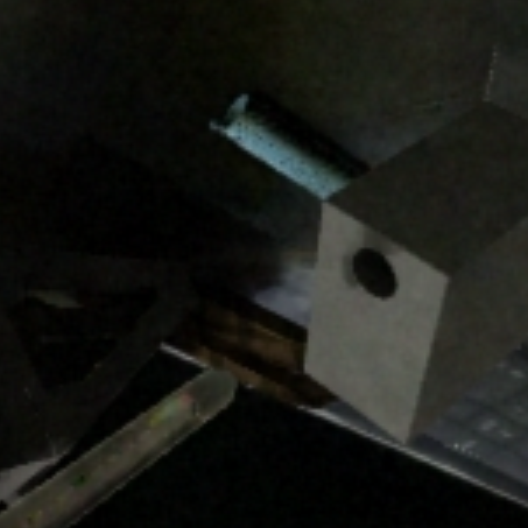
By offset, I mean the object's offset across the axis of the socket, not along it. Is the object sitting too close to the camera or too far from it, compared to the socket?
Too far

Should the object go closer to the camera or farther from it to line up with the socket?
Closer

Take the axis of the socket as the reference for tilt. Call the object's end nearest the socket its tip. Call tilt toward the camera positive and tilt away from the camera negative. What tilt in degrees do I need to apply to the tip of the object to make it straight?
+23°

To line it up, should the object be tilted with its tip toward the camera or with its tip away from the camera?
Tilt it 23° with its tip toward the camera.

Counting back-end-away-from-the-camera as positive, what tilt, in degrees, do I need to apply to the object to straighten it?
23 degrees
